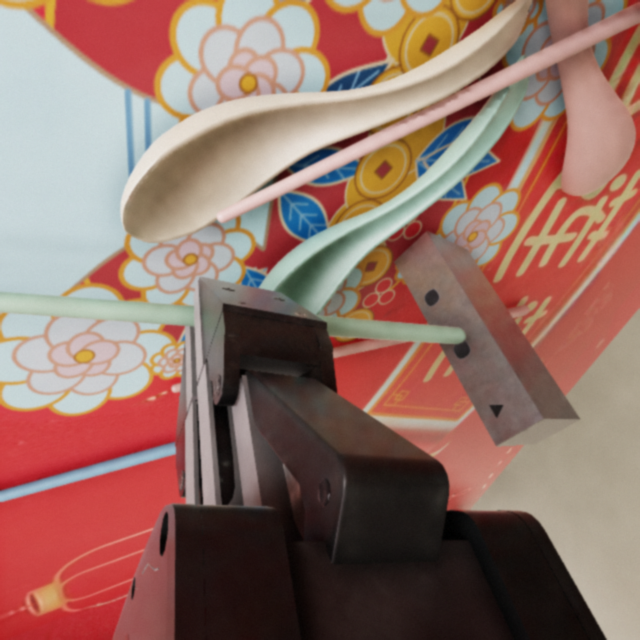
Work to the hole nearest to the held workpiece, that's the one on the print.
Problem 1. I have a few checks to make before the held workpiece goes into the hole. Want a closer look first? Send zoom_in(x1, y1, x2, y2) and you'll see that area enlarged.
zoom_in(410, 300, 510, 400)
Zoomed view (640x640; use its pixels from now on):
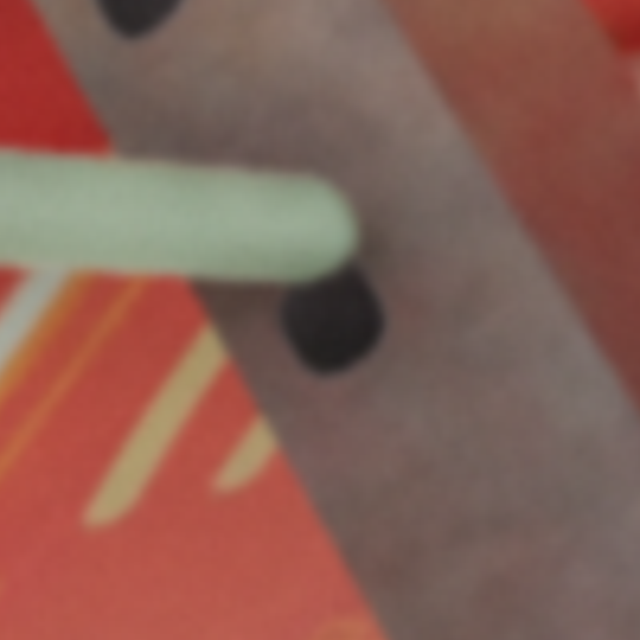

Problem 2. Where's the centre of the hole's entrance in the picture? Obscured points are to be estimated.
[332, 318]

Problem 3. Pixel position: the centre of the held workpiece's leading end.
[335, 231]

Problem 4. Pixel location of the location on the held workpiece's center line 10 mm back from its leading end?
[216, 222]

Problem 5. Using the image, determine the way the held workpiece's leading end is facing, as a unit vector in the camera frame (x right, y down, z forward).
[0.86, 0.07, 0.50]

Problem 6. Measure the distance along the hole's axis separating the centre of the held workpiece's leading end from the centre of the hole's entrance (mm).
3

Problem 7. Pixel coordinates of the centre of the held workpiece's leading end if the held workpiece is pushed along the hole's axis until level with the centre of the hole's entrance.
[356, 236]

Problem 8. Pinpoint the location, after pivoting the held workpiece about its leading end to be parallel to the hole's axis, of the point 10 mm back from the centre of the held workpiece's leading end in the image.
[248, 211]

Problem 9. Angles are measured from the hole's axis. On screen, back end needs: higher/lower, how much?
Higher, 6°

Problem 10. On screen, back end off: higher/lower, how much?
Lower, 6°

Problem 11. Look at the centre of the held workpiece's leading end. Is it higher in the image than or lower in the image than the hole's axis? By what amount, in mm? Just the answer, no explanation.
5 mm higher

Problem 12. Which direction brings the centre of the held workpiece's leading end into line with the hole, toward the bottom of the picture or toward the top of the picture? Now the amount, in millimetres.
5 mm down

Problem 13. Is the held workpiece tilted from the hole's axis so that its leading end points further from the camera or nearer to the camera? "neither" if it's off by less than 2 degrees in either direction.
Nearer

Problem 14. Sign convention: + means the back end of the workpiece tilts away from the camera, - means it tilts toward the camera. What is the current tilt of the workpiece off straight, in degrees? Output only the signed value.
+13
